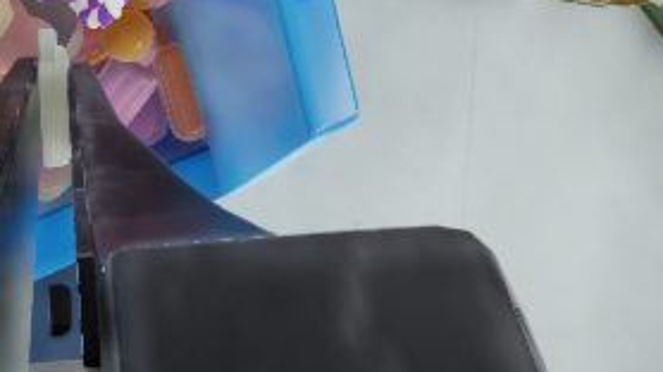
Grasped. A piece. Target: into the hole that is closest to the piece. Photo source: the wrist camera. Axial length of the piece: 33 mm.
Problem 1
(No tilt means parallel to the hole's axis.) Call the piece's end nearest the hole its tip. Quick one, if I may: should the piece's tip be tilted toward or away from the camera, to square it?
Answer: Away
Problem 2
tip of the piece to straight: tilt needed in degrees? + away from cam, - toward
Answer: +8°
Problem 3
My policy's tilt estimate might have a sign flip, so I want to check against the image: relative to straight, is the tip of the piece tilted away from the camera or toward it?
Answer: The tip is tilted toward the camera.
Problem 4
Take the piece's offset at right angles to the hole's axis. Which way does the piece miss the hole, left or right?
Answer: right
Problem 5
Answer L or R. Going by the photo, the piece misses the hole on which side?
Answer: R
